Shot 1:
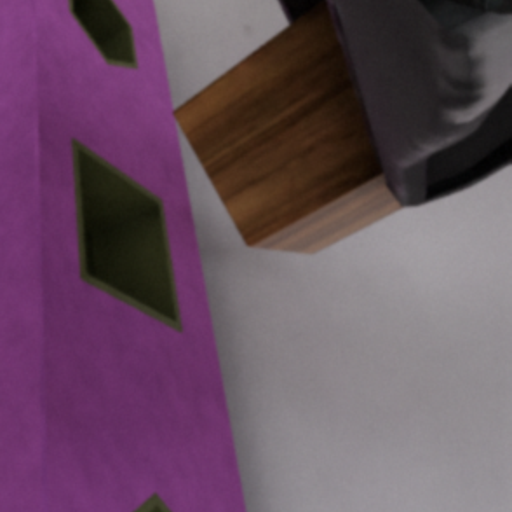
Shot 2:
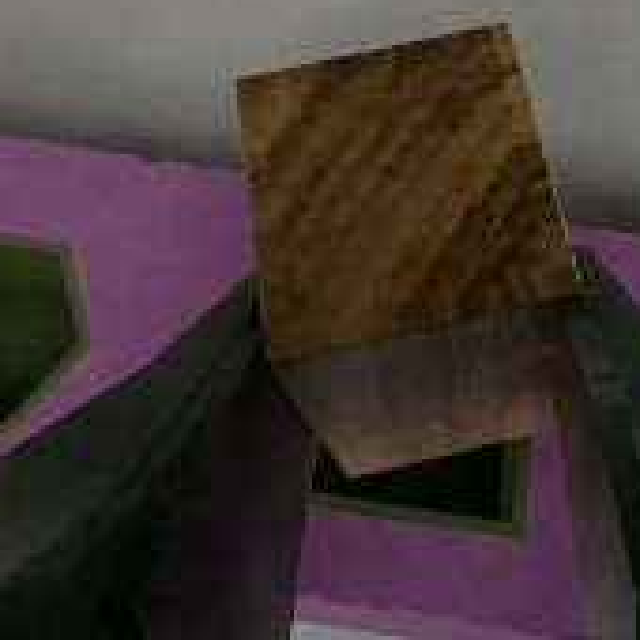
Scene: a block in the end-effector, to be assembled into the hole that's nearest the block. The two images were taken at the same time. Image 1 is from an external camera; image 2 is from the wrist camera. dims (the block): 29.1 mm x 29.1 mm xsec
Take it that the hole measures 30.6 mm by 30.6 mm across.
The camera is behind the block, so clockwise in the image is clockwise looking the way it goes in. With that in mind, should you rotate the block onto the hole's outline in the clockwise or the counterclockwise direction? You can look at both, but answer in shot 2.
Rotate it in the clockwise direction.
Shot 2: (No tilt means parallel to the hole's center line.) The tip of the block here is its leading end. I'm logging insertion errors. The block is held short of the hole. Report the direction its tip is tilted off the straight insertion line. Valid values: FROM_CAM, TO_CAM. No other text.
FROM_CAM
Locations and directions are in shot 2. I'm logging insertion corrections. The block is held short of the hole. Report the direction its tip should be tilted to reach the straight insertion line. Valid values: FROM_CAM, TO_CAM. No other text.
TO_CAM
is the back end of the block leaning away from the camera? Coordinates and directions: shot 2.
no
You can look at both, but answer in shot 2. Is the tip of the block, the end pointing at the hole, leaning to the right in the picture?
Yes
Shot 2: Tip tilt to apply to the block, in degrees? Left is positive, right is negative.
+7°
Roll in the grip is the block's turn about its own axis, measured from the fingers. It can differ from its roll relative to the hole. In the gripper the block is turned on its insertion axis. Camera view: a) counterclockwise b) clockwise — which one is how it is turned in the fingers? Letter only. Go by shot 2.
a
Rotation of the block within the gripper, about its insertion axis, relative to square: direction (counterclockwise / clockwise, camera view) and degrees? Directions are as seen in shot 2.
counterclockwise, 10°
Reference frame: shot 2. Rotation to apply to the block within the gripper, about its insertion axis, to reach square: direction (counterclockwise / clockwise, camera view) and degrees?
clockwise, 10°
